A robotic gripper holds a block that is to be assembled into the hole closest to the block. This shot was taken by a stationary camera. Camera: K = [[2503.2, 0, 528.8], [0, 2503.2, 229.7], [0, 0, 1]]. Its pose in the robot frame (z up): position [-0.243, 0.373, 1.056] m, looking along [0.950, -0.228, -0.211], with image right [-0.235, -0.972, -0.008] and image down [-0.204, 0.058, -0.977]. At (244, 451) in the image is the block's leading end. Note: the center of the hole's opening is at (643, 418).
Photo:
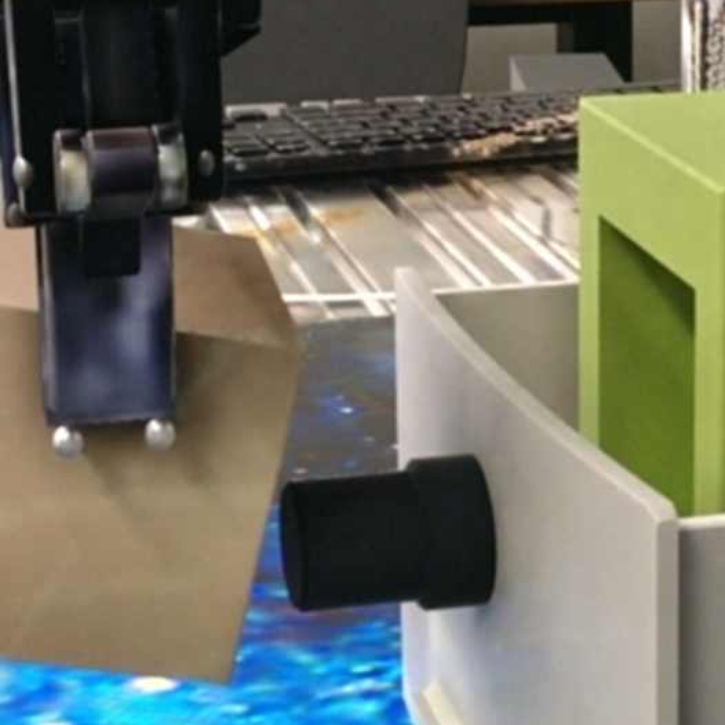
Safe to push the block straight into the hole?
No. Swing the block's tail end 12° toward the bottom of the picture and 5° further from the camera, pivoting on its leading end. Twist it 5° anticlockwise, as seen from its tail end. Then guide it straight in.
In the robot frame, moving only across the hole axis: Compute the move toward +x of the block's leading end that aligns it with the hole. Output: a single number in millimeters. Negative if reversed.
0.4
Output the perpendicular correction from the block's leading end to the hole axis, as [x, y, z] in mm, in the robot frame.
[0.4, 0.0, 0.2]
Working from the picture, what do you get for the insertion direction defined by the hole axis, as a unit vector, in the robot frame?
[0.00, -1.00, 0.00]
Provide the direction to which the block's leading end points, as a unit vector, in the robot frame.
[0.03, -0.97, -0.22]
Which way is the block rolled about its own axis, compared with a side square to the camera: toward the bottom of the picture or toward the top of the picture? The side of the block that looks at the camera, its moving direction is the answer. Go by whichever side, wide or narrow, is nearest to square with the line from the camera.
Down
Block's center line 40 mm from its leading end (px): (10, 420)
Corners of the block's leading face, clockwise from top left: (257, 236), (309, 349), (231, 687), (190, 538)
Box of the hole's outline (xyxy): [598, 213, 695, 645]
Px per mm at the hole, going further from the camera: 1.5
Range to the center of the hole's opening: 44.7 cm
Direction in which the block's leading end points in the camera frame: [0.94, 0.16, 0.30]
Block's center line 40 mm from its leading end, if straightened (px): (6, 470)
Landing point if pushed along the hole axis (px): (644, 420)
